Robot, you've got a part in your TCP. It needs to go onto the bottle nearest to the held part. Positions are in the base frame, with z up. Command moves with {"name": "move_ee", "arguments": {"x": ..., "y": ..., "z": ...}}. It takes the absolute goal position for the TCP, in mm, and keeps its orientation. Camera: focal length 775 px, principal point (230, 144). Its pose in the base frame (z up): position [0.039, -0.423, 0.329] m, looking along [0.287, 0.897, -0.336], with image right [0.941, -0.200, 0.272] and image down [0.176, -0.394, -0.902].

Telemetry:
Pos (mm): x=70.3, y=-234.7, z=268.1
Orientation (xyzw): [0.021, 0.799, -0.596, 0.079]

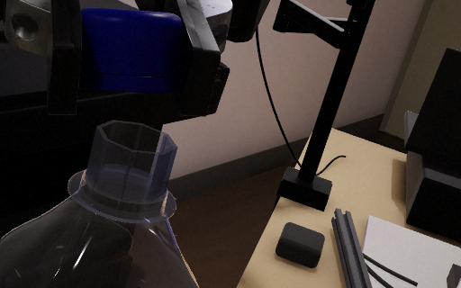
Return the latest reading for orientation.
[0.021, 0.799, -0.596, 0.079]
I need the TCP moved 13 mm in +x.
{"name": "move_ee", "arguments": {"x": 83.3, "y": -234.7, "z": 268.1}}
